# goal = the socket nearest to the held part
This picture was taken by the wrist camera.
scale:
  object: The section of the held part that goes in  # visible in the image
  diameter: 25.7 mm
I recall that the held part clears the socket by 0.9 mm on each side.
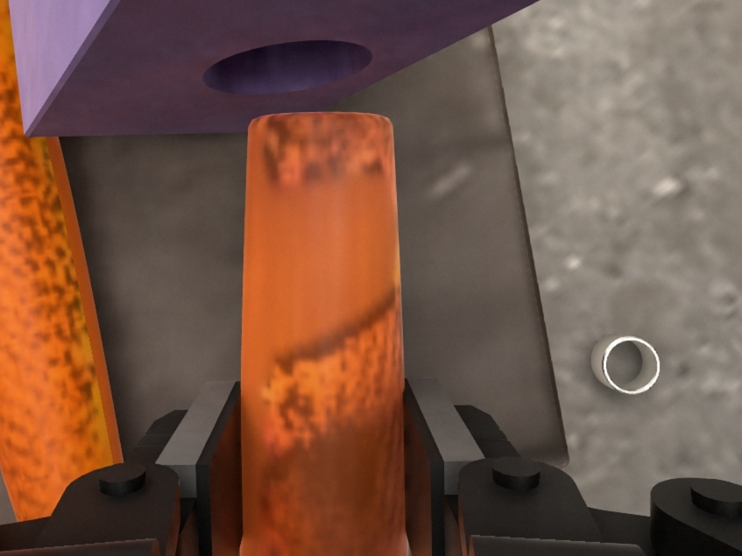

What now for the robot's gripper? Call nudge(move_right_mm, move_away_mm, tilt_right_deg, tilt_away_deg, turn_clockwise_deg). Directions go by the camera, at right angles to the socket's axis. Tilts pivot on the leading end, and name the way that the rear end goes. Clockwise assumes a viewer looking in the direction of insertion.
nudge(-4.0, 2.5, 8, -8, 0)
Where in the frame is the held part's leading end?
(320, 116)
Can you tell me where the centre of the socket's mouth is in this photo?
(288, 70)
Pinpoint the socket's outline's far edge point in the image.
(292, 91)
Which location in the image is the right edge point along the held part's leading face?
(392, 115)
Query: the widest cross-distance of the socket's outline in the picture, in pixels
172 px
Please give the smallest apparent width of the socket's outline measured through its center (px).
49 px
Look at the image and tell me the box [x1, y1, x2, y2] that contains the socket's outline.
[202, 40, 372, 94]
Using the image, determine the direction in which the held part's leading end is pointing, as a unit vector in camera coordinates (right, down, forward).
[-0.01, -1.00, -0.08]
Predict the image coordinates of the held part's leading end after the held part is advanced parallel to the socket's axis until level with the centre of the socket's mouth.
(312, 62)
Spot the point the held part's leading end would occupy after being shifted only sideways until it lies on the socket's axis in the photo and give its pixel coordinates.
(295, 123)
